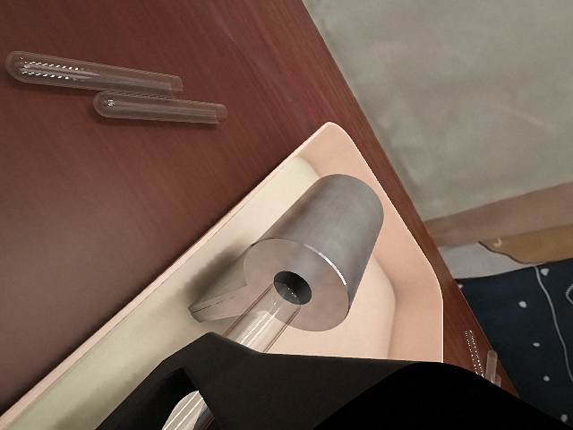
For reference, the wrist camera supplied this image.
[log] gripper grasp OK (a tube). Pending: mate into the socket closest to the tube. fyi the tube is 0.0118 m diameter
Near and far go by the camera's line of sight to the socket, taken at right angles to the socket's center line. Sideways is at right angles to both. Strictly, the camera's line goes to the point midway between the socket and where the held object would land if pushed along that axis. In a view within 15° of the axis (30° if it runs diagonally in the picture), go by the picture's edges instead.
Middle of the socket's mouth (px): [292, 288]
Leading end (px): [284, 297]
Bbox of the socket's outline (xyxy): [273, 271, 311, 304]
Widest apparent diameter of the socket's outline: 43 px
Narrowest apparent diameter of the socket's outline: 28 px
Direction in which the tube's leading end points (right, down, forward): [0.56, -0.45, 0.70]
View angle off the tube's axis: 57°
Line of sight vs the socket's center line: 50°
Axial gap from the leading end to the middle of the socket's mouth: 2.8 mm
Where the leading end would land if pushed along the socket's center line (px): [288, 291]

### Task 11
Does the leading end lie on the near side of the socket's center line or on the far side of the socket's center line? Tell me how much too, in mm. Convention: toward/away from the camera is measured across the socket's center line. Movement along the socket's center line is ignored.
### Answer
2.3 mm to the far side

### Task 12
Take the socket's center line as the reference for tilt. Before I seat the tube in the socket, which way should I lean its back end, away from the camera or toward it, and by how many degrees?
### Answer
Toward the camera, by 5 degrees.

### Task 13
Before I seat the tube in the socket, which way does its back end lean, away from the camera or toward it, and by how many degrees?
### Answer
Away from the camera, by 5 degrees.

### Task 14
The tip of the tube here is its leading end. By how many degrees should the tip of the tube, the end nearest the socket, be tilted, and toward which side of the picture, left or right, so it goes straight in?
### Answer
7° to the left

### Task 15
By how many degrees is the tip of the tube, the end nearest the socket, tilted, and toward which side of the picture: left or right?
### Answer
7° to the right
